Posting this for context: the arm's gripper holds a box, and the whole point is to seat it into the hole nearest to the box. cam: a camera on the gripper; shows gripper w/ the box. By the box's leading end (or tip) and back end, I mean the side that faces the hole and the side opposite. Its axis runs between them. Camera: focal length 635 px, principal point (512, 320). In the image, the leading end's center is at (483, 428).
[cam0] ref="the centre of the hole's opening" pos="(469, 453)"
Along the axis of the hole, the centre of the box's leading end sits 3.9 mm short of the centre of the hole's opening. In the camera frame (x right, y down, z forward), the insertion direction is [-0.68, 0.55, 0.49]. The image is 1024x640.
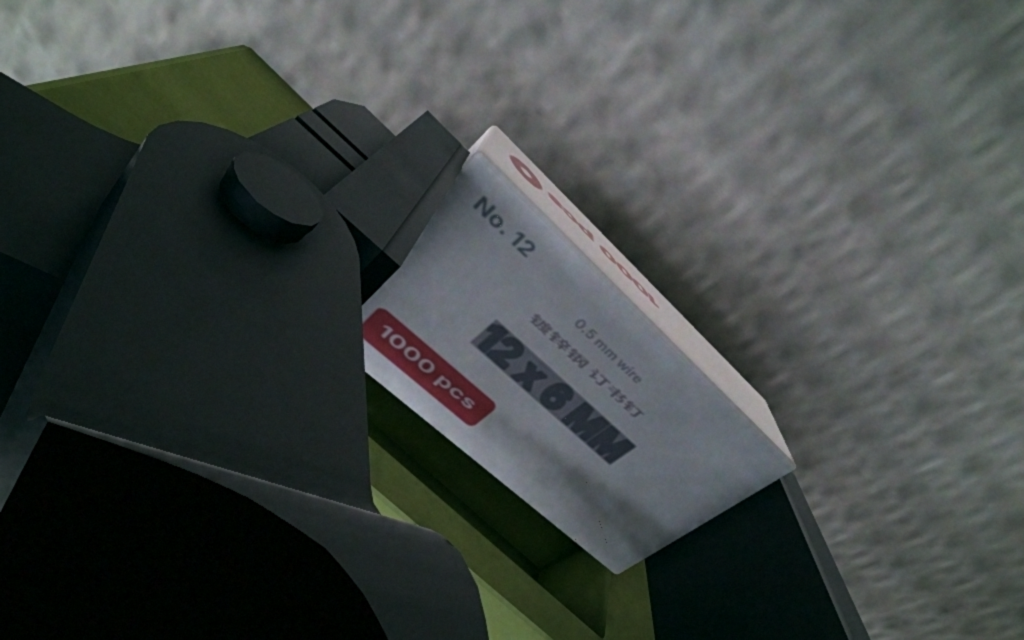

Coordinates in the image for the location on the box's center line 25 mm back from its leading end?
(618, 321)
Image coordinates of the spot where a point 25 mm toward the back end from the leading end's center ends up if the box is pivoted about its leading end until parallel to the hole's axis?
(617, 333)
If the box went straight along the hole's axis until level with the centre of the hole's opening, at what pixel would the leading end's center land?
(465, 441)
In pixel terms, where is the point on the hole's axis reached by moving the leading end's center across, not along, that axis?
(487, 440)
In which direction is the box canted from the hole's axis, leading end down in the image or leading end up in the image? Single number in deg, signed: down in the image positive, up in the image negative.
3
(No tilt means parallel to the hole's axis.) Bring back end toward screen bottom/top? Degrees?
Toward screen bottom, 3°
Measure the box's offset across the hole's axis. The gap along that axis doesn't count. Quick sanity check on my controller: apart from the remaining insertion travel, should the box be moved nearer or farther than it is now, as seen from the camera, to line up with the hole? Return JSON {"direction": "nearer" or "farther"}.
{"direction": "nearer"}
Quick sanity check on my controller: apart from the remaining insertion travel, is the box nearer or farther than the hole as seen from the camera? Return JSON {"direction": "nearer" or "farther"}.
{"direction": "farther"}
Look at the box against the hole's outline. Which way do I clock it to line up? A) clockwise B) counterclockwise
A
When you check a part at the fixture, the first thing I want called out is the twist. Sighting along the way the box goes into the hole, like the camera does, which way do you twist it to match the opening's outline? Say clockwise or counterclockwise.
clockwise
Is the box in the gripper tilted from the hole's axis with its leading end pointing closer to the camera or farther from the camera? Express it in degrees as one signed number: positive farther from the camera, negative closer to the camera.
-6
